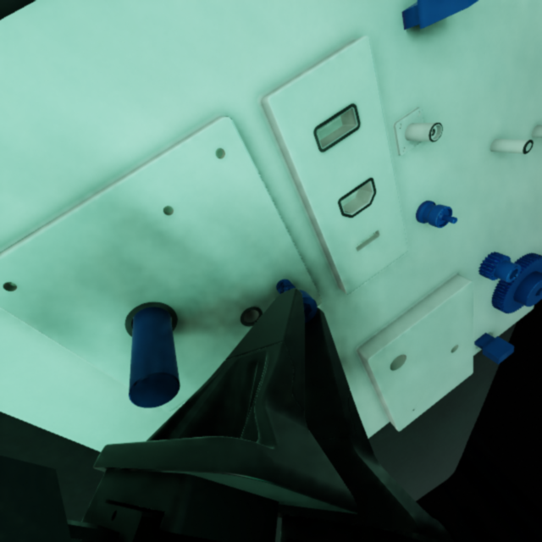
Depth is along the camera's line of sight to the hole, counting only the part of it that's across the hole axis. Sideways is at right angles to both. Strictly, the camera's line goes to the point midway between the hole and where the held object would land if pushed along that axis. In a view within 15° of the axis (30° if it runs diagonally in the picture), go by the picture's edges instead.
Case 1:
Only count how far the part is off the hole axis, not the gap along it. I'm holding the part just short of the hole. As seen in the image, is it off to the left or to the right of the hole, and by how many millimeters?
To the right, 23.3 mm
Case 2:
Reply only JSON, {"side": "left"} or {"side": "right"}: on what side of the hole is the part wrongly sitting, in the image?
{"side": "right"}
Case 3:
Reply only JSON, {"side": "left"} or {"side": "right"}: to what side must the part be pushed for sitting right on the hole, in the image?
{"side": "left"}
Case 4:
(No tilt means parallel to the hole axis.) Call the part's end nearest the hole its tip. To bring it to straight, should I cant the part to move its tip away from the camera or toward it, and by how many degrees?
Tip toward the camera, 11°
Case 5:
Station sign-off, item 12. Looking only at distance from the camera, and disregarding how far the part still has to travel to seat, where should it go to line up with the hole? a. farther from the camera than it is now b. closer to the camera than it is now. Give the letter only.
a
